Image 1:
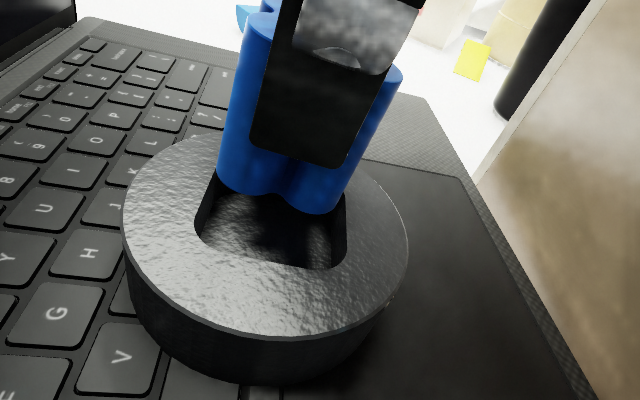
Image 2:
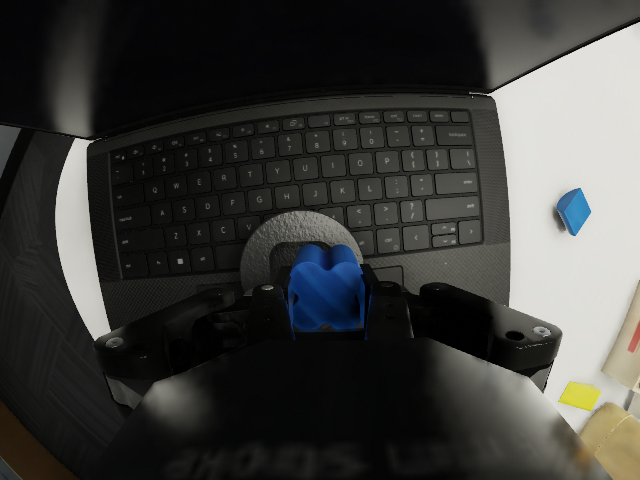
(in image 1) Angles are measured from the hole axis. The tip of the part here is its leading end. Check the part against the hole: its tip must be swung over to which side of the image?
Right
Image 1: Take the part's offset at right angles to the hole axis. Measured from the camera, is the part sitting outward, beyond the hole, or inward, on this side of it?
Outward
